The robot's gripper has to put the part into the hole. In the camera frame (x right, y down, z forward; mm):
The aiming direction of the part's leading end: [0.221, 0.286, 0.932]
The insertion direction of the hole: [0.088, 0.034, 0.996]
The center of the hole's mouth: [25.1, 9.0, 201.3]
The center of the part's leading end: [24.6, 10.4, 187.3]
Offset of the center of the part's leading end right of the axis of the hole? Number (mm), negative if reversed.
1
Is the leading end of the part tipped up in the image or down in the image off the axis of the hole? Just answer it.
Down
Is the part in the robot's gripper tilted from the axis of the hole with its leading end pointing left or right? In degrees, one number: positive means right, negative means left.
8
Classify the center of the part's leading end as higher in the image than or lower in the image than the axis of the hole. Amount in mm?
2 mm lower
